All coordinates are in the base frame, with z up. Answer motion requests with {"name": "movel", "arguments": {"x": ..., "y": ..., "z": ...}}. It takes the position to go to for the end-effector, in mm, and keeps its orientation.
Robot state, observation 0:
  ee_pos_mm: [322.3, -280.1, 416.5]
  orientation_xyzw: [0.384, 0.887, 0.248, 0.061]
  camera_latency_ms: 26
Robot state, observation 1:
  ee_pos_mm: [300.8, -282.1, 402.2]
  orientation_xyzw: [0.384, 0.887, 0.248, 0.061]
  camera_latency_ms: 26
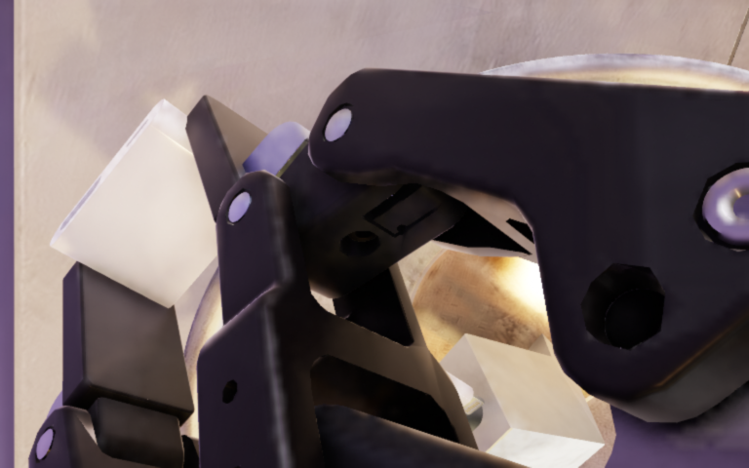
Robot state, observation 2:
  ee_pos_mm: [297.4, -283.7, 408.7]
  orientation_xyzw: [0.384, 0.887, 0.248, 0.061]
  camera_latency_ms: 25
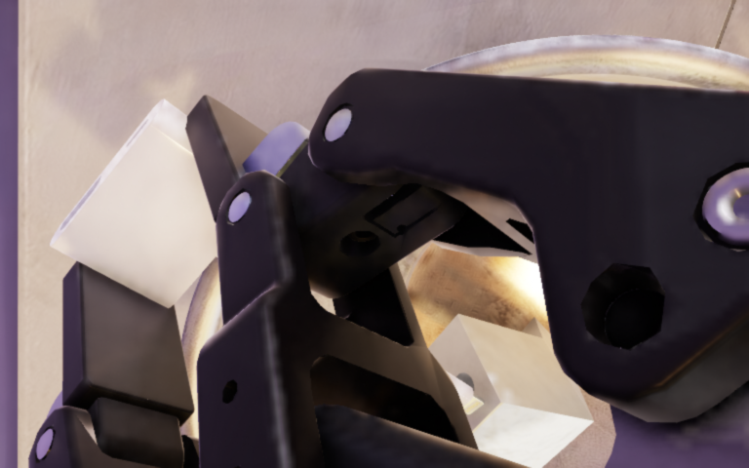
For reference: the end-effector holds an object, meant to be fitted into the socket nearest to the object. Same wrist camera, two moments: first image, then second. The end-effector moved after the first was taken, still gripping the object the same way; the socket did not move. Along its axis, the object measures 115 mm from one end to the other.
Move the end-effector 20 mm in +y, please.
{"name": "movel", "arguments": {"x": 297.4, "y": -263.7, "z": 408.7}}

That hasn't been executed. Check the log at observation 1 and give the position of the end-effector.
[300.8, -282.1, 402.2]

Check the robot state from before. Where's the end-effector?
[297.4, -283.7, 408.7]
